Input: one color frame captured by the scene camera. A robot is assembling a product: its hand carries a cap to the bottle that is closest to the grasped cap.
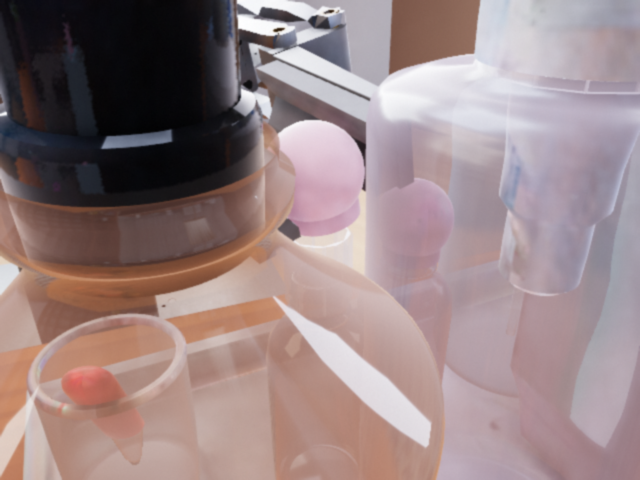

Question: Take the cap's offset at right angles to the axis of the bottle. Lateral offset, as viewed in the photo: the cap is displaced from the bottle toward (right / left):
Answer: Right

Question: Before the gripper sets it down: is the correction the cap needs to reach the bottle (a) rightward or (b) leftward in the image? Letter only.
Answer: b

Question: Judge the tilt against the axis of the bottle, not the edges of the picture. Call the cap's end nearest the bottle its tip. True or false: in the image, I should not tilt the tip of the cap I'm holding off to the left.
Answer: False

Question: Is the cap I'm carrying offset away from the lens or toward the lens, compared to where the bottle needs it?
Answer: It's offset away from the lens.

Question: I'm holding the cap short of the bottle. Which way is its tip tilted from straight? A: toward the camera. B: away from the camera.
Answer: B

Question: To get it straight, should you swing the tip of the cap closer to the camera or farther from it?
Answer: closer

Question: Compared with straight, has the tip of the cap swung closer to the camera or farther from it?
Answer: farther
